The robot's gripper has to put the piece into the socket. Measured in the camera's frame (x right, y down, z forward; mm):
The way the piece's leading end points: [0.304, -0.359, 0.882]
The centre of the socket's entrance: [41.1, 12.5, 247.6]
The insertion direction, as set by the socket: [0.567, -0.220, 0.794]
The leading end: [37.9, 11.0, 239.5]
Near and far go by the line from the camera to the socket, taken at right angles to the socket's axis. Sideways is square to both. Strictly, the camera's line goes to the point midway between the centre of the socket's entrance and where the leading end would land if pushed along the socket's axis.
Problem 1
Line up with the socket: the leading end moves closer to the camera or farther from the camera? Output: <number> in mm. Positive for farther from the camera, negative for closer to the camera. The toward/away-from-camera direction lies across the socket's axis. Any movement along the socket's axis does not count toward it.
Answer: 3
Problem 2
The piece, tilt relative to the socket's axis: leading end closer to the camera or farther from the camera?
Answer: farther
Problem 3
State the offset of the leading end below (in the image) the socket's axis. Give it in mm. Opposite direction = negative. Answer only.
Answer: -2
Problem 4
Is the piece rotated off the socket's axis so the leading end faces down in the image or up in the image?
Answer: up
